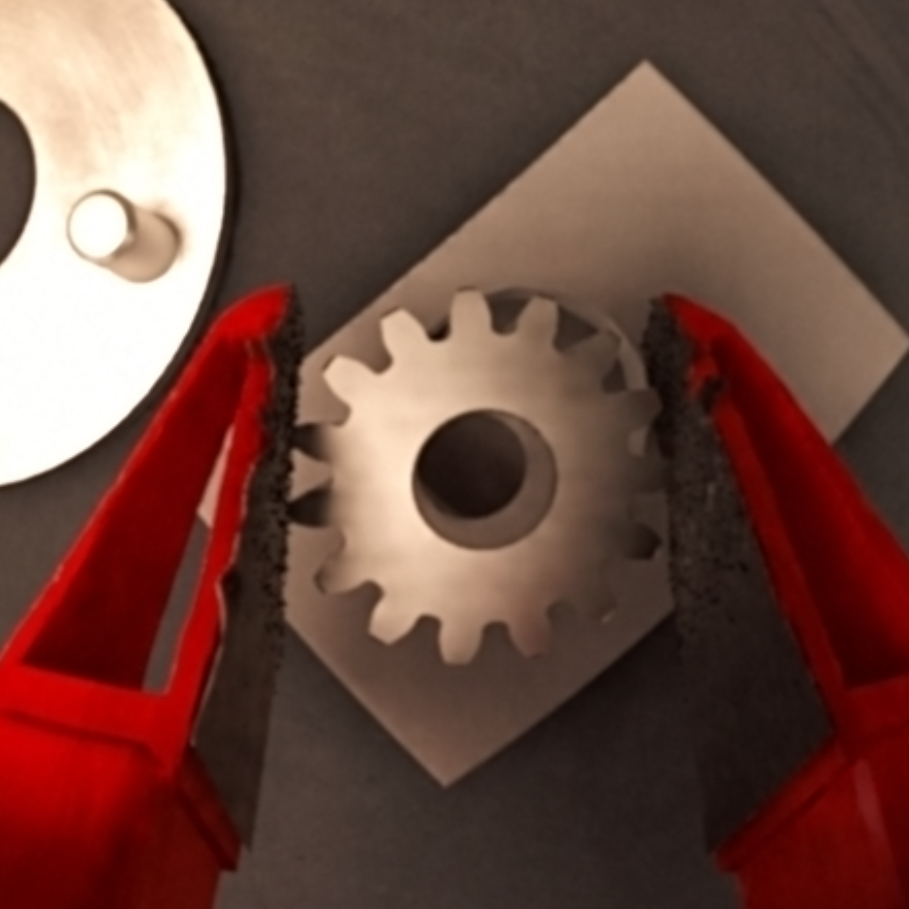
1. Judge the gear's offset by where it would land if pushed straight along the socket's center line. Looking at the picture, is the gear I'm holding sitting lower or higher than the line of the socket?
lower

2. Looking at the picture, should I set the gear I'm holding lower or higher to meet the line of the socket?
higher

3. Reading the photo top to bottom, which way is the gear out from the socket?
Toward the bottom

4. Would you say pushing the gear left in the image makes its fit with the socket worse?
Yes

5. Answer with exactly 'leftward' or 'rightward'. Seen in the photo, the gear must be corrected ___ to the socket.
rightward

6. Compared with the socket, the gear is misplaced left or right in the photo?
Left
